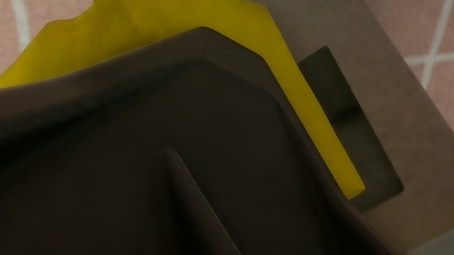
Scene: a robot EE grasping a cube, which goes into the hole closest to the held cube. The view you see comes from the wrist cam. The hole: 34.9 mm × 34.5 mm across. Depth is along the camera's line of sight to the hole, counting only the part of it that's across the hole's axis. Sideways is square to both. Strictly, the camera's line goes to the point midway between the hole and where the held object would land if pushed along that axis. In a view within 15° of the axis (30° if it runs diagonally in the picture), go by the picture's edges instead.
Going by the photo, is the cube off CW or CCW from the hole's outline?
It's off 4° CW.
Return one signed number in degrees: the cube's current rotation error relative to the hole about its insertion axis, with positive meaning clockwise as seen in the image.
4
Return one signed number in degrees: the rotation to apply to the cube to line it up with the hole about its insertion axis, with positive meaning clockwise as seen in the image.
-4
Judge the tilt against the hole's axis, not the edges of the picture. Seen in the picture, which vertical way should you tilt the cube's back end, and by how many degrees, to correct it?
Up, 23°
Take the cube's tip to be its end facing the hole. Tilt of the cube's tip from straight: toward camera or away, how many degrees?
Away, 14°
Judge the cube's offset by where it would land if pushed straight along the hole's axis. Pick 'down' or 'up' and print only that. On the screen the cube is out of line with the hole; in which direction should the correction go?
up
